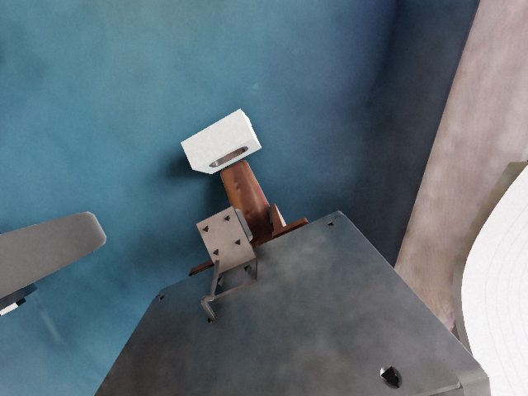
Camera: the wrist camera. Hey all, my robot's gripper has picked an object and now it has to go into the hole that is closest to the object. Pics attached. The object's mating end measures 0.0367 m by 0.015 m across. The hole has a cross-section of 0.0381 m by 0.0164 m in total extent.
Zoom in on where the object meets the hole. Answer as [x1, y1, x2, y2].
[160, 120, 300, 260]
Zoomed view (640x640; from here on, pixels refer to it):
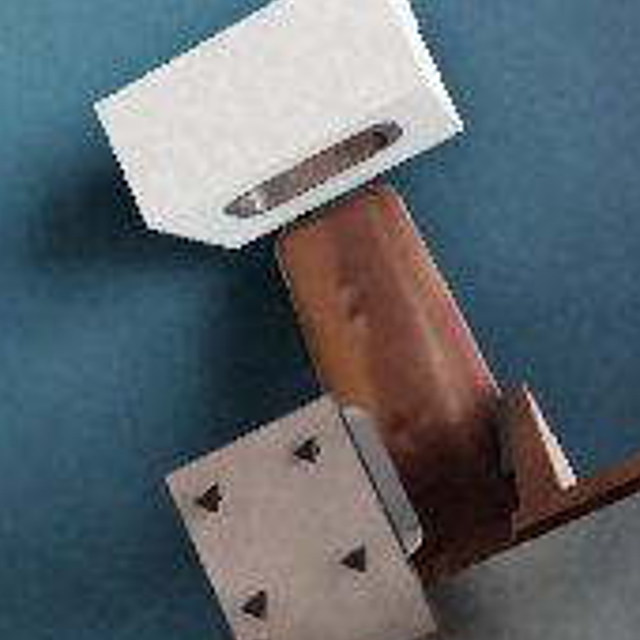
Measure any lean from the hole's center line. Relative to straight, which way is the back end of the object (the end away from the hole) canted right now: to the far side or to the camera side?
Camera side
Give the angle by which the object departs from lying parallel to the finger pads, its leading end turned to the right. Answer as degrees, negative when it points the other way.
0
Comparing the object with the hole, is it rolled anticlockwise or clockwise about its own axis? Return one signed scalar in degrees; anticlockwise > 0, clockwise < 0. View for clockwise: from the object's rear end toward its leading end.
-2
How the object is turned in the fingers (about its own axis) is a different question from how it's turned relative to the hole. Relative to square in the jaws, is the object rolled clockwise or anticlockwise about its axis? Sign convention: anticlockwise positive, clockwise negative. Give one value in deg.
-2
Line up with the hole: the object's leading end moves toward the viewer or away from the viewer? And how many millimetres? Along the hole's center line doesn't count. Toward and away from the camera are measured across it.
Can't tell exactly from this view: probably between 33.0 mm toward and 21.0 mm toward. A closer look or another angle would help.
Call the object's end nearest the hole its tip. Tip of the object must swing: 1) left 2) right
1
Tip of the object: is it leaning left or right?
Right.
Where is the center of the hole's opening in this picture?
[314, 172]
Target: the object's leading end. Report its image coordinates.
[333, 211]
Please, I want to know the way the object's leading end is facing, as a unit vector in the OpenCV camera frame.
[-0.39, -0.88, 0.26]
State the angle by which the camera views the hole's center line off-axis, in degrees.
71 degrees
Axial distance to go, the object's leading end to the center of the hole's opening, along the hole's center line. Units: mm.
3.2 mm
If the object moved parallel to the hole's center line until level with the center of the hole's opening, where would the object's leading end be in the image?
[328, 201]
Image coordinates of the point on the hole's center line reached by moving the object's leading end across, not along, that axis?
[319, 184]
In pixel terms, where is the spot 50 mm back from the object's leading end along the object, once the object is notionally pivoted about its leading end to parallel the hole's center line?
[411, 383]
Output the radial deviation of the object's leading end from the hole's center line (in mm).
25.5 mm
